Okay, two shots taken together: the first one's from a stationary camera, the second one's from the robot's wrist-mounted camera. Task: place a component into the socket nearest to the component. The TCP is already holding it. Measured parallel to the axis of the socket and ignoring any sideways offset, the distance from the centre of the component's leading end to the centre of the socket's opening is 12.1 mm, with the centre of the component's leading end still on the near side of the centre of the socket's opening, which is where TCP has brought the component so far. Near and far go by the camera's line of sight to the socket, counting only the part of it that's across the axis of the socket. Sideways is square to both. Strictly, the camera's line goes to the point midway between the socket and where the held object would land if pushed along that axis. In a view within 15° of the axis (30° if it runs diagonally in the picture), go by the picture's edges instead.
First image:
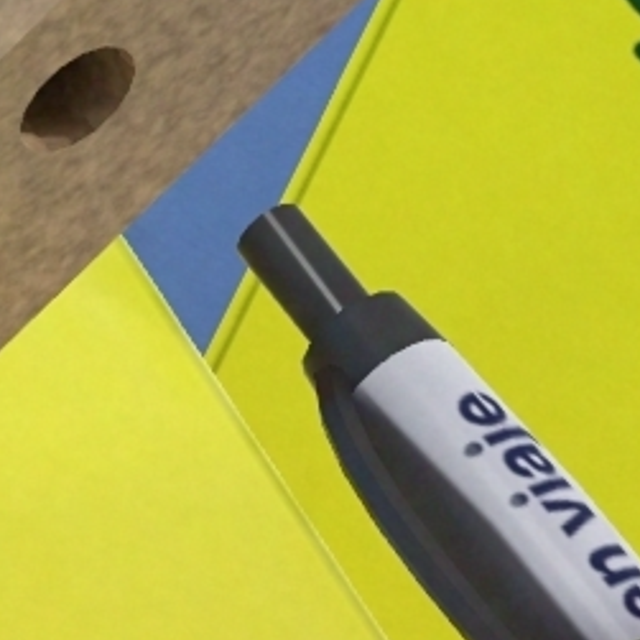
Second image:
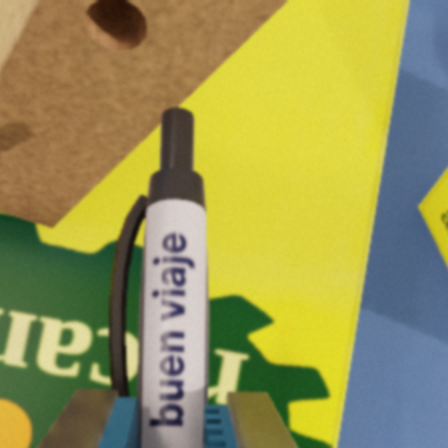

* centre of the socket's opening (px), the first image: (77, 99)
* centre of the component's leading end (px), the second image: (177, 117)
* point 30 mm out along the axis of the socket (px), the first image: (340, 400)
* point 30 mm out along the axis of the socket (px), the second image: (108, 217)
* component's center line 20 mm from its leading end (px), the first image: (440, 442)
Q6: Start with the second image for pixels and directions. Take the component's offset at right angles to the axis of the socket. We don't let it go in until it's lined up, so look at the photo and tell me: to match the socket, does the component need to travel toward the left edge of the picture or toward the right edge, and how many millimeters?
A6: Toward the left edge, 10 mm
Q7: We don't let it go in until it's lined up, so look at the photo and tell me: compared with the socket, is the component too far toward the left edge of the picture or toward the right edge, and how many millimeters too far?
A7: Toward the right edge, 10 mm
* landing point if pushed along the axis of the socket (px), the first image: (165, 113)
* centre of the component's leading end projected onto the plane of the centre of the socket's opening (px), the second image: (179, 45)
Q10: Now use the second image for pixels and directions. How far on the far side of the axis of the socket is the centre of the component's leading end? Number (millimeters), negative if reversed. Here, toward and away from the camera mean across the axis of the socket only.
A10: 2
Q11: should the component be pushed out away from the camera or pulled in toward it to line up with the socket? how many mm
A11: pulled in toward the camera, 2 mm
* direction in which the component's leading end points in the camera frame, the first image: [-0.55, -0.68, 0.49]
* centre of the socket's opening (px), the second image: (116, 25)
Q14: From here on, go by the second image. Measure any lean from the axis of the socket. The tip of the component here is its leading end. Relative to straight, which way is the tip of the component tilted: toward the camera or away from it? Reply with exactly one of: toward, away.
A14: toward
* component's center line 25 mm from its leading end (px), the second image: (174, 278)
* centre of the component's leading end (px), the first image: (268, 230)
